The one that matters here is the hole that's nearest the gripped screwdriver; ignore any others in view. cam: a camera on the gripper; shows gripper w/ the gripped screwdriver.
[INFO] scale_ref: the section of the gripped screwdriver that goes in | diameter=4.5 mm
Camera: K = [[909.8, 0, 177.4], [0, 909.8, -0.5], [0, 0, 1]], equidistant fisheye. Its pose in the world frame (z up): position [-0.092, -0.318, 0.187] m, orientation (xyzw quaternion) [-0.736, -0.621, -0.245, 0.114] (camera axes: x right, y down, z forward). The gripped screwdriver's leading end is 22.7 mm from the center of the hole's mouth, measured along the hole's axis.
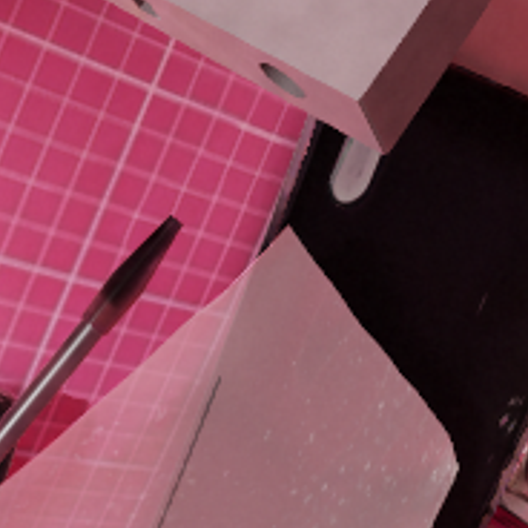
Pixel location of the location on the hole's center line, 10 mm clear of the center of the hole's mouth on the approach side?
(236, 141)
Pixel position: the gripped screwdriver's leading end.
(176, 219)
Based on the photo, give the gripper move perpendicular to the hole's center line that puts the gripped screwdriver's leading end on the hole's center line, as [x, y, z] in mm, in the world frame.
[1.3, 1.0, -2.3]
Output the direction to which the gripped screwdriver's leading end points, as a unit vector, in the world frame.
[-0.62, 0.78, 0.00]
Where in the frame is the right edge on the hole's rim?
(305, 98)
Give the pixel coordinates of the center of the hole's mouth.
(282, 81)
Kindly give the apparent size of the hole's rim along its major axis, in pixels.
57
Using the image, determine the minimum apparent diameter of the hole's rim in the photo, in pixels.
14
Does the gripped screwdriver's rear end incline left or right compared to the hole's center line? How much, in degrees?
1° right
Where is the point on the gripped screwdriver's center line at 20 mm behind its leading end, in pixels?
(77, 347)
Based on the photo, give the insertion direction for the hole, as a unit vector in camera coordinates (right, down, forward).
[0.61, -0.75, 0.24]
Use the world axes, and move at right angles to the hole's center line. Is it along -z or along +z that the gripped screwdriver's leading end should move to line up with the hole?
-z
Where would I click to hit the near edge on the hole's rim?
(286, 75)
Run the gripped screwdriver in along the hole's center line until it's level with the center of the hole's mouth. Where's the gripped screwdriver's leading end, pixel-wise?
(286, 77)
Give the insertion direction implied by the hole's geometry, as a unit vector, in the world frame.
[-0.61, 0.79, 0.00]
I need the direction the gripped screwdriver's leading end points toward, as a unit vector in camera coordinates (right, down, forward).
[0.60, -0.76, 0.23]
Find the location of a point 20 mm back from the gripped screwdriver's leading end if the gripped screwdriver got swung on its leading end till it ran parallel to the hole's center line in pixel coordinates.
(75, 345)
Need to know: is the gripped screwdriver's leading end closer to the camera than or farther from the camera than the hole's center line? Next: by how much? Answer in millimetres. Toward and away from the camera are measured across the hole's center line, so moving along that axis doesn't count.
3 mm closer
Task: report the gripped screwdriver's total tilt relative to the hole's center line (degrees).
1
